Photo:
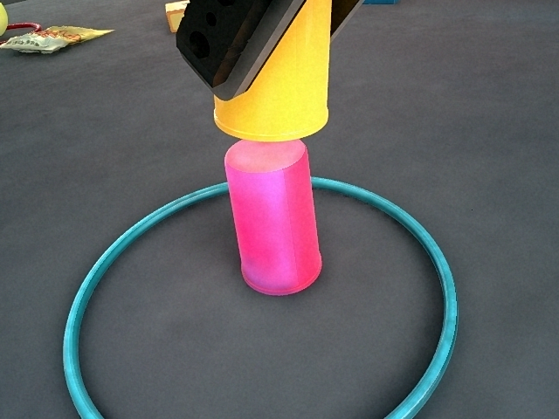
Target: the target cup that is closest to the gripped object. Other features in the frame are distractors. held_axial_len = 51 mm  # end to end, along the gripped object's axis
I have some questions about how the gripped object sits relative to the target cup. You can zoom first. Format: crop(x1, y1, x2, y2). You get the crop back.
crop(180, 10, 390, 220)
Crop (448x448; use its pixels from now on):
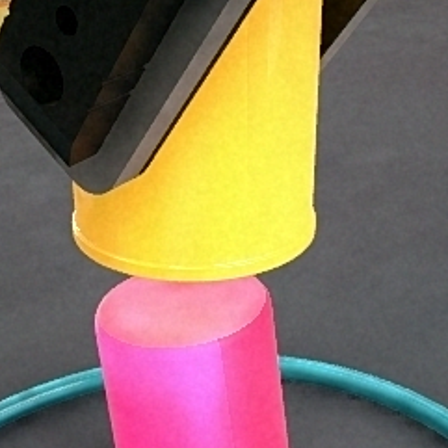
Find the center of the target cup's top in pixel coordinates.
[180, 298]
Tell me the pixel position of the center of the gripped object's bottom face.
[194, 226]
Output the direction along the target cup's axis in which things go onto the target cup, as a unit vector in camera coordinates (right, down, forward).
[0.11, 0.79, 0.60]
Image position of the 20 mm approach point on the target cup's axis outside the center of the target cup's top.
[162, 177]
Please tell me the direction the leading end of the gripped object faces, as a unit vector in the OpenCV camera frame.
[0.01, 0.80, 0.60]
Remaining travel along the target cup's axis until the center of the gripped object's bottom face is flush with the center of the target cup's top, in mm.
10.0 mm
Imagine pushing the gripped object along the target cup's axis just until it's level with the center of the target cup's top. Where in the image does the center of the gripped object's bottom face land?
[201, 283]
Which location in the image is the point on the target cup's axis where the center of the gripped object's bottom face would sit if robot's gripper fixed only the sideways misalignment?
[172, 240]
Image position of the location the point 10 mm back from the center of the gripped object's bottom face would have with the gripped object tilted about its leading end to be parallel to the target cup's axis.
[186, 163]
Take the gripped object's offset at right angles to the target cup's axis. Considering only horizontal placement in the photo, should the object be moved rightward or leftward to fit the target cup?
It should be moved leftward.
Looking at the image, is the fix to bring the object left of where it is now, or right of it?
The fix is to bring it left.
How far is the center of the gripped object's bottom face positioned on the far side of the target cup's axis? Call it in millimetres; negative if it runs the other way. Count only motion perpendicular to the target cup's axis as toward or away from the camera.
4.1
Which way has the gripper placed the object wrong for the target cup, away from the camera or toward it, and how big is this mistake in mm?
Away from the camera, 4.1 mm.
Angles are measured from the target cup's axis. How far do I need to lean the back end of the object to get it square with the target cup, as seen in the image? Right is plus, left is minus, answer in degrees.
-5.8°
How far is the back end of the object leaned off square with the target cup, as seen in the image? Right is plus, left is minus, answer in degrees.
5.8°
